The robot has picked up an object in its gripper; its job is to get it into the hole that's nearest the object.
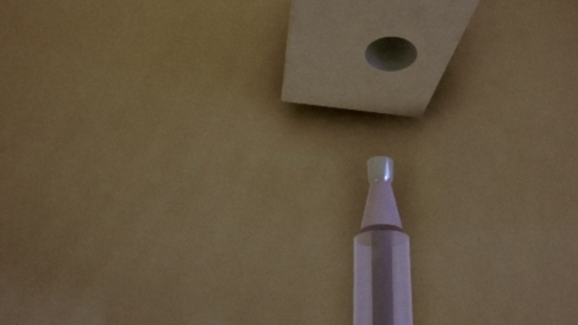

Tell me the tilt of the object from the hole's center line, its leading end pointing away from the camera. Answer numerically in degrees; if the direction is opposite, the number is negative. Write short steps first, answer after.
If it were straight, the object would be seen about 60° from end-on
It's seen about 64° from end-on
Its tail end leans 64 - 60 = 4° away from the camera, so its leading end points toward the camera
So: -4
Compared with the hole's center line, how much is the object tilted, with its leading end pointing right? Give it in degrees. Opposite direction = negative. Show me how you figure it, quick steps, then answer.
Leading end at [380, 162]
20 mm back along its center line: [381, 259]
If it were straight, that would be at [381, 257]
The difference has a component of 0.7 px right
At about 5.48 px/mm, that's 0.7 / 5.48 = 0.1 mm
Its tail end leans asin(0.1 / 20) = 0° that way
So: 0
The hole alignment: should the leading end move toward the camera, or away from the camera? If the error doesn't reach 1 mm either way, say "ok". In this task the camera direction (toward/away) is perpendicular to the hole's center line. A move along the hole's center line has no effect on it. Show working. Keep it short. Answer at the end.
Leading end at [380, 162], hole at [390, 54]
Gap along the axis ≈ 30.3 mm
Pushed straight in, it lands at [378, 46]
Its miss has a component of 7.9 px toward the camera
Scale that way ≈ 2.89 px/mm
Offset = 7.9 / 2.89 = 2.7 mm
So: away
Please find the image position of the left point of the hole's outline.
[364, 55]
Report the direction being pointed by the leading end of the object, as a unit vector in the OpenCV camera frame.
[-0.03, -0.88, 0.47]
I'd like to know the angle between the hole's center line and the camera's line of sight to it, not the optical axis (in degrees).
49 deg
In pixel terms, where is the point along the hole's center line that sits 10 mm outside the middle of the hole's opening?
[391, 89]
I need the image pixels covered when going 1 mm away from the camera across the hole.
2.8
